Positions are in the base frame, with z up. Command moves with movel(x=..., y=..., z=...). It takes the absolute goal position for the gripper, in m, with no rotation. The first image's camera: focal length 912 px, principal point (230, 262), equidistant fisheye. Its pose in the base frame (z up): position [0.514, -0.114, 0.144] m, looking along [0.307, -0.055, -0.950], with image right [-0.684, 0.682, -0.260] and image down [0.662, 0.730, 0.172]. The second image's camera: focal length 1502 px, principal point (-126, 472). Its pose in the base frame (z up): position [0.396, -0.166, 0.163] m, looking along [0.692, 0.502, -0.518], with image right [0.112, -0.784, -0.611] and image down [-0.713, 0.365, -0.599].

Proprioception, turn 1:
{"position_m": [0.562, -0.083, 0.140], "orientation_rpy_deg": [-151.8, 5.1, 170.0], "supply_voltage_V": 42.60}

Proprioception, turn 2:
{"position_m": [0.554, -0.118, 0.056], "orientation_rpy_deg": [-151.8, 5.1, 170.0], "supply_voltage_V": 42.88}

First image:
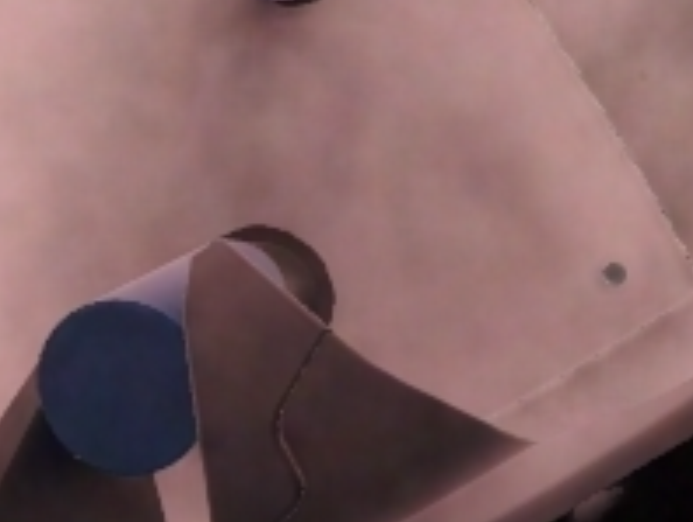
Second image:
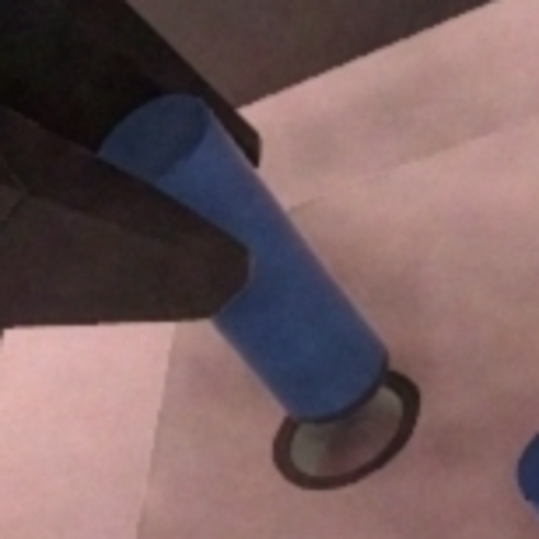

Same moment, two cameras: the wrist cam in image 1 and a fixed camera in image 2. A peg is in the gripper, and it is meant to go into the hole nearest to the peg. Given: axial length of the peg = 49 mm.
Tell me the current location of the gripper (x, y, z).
[0.554, -0.118, 0.056]
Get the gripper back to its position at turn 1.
movel(x=0.562, y=-0.083, z=0.140)
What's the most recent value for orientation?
[-151.8, 5.1, 170.0]
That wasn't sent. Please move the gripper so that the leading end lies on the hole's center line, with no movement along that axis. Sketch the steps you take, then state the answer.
Now at [0.554, -0.118, 0.056]
Move by [0.000, 0.003, 0.000]
x: 0.554 + 0.000 = 0.554
y: -0.118 + 0.003 = -0.115
z: 0.056 + 0.000 = 0.056
=> movel(x=0.554, y=-0.115, z=0.056)
